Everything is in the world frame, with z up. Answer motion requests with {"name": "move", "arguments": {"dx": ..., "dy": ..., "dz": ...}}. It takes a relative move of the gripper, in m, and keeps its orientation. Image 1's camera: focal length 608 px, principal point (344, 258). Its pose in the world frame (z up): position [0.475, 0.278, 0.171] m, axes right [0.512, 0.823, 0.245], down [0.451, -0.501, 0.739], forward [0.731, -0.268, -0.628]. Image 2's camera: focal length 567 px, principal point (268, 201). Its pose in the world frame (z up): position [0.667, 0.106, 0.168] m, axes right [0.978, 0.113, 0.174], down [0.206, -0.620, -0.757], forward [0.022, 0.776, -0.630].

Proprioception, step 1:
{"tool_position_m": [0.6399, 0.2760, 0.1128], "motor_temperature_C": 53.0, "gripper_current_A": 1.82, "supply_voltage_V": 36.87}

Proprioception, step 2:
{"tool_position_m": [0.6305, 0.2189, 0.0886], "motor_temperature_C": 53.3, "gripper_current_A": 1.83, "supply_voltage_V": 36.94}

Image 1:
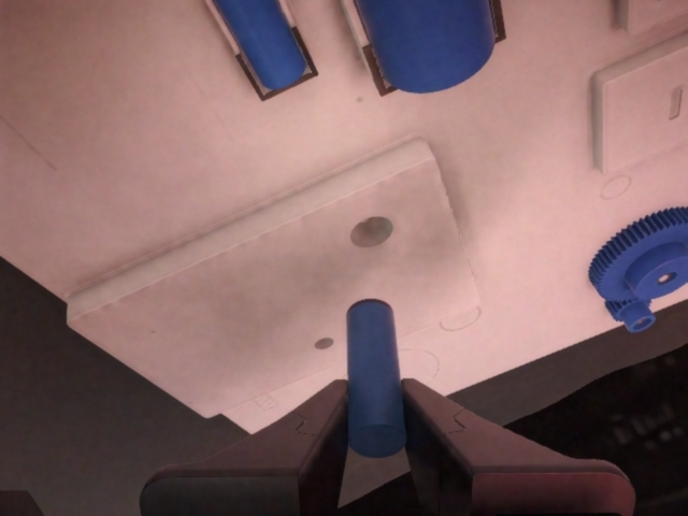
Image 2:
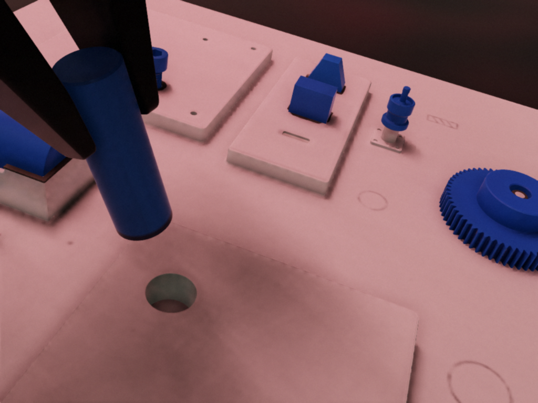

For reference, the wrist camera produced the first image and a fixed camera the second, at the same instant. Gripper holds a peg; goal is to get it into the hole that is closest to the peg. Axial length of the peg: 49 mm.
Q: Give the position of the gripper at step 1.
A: [0.6399, 0.2760, 0.1128]
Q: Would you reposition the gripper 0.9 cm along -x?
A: {"name": "move", "arguments": {"dx": -0.0090, "dy": 0.0000, "dz": 0.0000}}
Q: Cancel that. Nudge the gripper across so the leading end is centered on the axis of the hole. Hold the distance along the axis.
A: {"name": "move", "arguments": {"dx": 0.0080, "dy": 0.0086, "dz": 0.0000}}
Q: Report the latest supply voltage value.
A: 36.94 V
